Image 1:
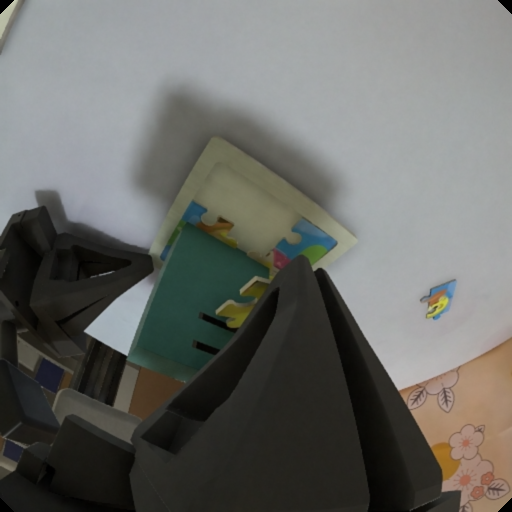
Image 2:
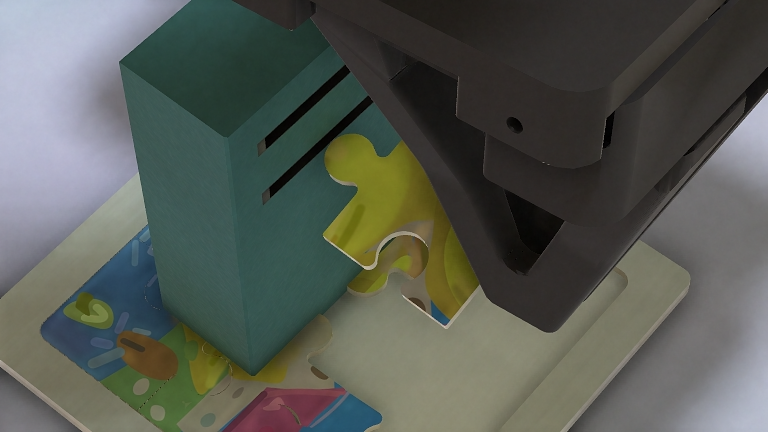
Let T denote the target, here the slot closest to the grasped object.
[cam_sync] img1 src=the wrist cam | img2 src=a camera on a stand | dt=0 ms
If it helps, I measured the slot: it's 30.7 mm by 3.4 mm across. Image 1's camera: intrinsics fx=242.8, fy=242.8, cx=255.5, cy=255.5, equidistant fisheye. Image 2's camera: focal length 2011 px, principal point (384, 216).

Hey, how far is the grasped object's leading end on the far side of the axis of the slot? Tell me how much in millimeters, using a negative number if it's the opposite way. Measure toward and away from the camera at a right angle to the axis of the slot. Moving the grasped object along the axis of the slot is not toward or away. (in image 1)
0
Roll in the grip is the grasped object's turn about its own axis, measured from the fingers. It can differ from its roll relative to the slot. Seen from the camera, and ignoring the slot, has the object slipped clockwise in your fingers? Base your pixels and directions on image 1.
No
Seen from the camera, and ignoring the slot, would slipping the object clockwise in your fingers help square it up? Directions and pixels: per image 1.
Yes
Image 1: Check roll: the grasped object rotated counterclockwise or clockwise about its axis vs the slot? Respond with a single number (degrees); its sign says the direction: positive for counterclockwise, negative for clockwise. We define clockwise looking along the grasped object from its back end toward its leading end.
16
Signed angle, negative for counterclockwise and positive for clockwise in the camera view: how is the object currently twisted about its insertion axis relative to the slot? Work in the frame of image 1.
-16°
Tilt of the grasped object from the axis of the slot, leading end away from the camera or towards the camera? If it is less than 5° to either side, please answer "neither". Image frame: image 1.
neither
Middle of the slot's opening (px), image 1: (230, 327)
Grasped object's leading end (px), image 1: (231, 325)
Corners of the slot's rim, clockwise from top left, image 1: (203, 313), (255, 335), (254, 340), (202, 319)
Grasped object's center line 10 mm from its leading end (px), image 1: (242, 317)
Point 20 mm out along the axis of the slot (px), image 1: (253, 311)
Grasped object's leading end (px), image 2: (331, 145)
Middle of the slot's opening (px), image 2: (325, 140)
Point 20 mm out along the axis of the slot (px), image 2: (408, 198)
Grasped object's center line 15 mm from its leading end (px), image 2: (392, 189)
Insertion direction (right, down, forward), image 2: [-0.76, -0.54, 0.36]
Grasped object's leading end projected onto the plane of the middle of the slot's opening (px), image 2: (326, 142)
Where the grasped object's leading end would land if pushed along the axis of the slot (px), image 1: (229, 326)
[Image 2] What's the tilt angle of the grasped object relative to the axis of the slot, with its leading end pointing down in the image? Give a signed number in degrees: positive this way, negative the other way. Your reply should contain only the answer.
-1
